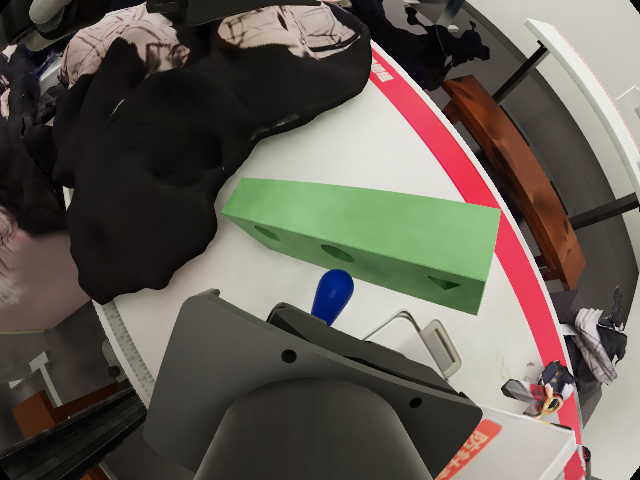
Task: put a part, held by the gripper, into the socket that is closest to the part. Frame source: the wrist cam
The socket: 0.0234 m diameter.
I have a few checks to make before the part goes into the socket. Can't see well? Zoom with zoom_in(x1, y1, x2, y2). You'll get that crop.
zoom_in(310, 210, 430, 330)
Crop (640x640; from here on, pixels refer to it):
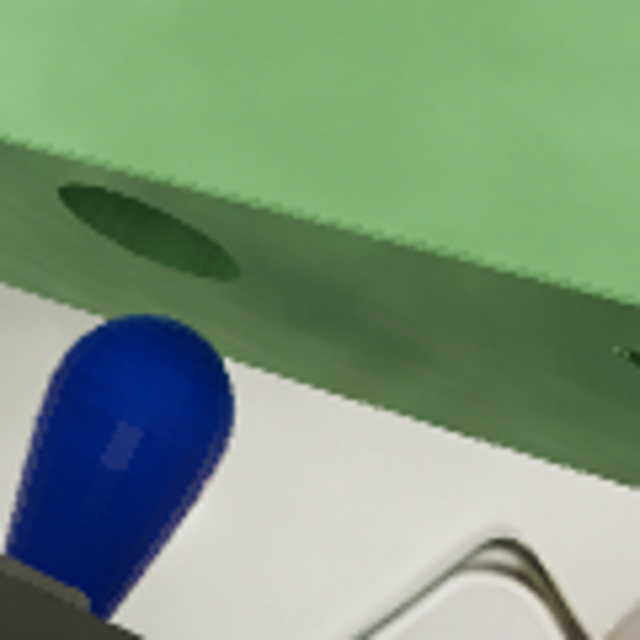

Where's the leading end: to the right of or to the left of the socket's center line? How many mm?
right, 7.6 mm

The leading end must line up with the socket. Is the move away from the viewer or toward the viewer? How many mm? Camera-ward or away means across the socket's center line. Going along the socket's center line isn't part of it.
Can't tell exactly from this view: probably between 2.0 mm away and 13.0 mm away. I'd look again from closer, or from another side.

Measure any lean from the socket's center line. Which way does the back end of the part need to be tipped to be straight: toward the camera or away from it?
The back end needs to be tipped toward the camera.

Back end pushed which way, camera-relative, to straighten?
Toward the camera.

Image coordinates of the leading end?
[181, 322]

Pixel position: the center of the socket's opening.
[148, 233]

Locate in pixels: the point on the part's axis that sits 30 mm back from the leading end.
[68, 562]

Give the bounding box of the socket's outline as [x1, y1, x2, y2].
[57, 183, 241, 280]

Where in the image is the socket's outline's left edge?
[57, 191]

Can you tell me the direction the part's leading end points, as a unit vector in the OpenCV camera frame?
[0.41, -0.91, 0.02]

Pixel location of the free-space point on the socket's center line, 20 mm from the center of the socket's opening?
[75, 387]

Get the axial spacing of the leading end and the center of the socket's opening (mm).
9.1 mm

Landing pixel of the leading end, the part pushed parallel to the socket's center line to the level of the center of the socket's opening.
[214, 250]

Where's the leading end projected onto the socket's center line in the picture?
[115, 303]
